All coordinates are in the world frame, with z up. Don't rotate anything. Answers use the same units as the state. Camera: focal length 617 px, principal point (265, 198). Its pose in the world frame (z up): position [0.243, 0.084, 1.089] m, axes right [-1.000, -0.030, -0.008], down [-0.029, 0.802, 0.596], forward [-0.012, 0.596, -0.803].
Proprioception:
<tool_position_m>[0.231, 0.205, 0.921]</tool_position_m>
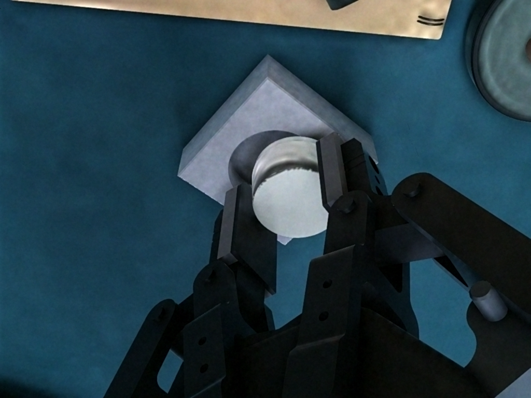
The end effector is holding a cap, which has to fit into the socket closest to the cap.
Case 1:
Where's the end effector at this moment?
[0.231, 0.205, 0.921]

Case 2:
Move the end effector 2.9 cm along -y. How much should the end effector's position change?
[0.000, -0.029, 0.000]
